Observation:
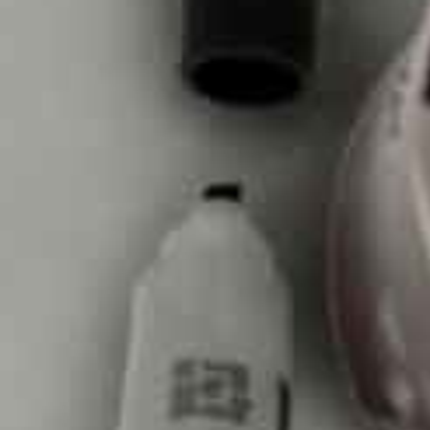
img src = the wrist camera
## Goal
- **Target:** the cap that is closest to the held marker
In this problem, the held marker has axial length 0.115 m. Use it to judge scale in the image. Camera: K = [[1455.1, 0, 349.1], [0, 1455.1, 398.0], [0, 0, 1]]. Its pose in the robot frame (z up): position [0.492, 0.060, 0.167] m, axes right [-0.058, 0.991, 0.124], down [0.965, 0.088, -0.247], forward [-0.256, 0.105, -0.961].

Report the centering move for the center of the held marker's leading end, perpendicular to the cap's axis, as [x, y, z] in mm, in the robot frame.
[0.0, 1.7, 0.3]

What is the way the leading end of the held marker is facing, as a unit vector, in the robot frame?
[-0.88, -0.01, -0.48]

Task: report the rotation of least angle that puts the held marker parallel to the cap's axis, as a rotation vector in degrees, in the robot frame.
[-1, 29, 0]

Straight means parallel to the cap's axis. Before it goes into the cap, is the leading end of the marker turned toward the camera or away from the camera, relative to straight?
away

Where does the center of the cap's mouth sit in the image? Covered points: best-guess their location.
(247, 79)

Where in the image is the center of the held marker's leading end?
(225, 188)

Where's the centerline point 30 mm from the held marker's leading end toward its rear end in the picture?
(214, 375)

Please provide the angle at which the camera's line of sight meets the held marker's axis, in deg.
39.0 degrees

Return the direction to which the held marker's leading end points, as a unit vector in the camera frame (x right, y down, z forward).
[-0.02, -0.73, 0.68]

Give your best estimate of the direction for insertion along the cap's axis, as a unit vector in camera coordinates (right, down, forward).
[0.04, -0.97, 0.25]

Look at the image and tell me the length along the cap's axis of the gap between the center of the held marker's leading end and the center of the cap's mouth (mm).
14 mm

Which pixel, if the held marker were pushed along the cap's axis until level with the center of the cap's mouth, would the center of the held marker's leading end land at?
(232, 79)
